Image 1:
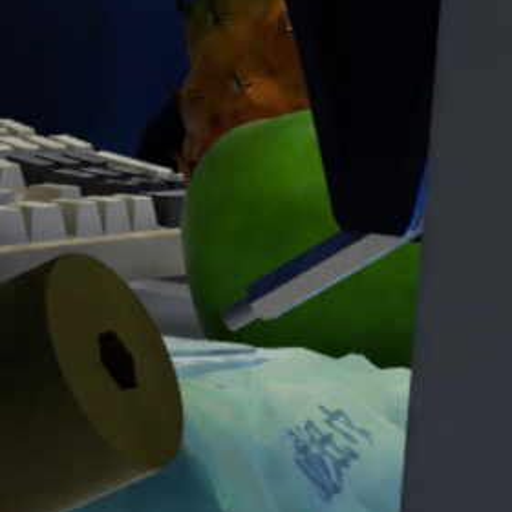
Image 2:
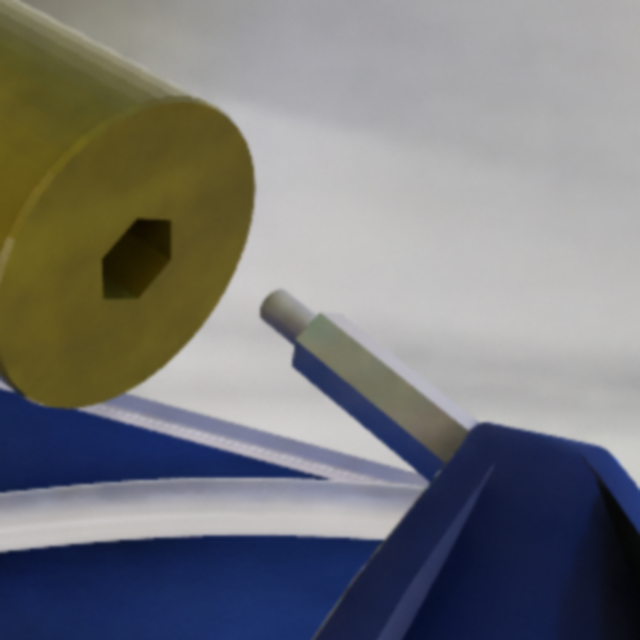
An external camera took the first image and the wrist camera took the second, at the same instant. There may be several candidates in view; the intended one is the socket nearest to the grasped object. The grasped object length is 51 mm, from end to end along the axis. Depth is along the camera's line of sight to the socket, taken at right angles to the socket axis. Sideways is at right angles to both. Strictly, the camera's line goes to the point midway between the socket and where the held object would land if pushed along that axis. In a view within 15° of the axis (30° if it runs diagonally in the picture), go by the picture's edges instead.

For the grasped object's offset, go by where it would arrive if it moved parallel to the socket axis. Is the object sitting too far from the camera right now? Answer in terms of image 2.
No

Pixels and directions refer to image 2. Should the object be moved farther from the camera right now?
Yes

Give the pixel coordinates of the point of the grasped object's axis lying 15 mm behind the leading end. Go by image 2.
[409, 415]

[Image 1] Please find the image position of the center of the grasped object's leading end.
[228, 321]

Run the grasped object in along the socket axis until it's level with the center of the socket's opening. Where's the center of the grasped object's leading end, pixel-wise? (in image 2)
[145, 225]

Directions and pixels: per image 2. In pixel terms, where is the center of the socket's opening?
[137, 259]

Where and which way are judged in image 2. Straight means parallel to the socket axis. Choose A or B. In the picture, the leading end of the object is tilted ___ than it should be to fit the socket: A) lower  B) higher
B

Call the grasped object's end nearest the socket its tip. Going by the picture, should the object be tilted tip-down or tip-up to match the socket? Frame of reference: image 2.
tip-down

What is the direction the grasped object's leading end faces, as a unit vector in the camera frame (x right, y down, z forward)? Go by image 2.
[-0.72, -0.52, 0.46]

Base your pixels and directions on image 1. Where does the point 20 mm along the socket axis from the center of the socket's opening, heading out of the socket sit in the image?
[254, 298]

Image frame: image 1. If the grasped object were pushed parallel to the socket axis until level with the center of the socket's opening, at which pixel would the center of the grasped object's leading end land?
[131, 364]

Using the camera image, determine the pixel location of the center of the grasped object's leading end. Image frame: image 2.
[271, 303]

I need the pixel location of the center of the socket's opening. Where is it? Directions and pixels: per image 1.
[117, 360]

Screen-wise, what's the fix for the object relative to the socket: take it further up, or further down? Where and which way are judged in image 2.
Take it further down on the screen.

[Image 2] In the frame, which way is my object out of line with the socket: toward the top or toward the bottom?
top

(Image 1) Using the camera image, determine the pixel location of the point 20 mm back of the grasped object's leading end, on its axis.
[356, 246]

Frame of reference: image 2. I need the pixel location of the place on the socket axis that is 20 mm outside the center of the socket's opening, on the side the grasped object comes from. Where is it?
[315, 372]

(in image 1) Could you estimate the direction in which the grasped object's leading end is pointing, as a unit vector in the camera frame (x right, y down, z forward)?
[-0.82, 0.45, 0.36]
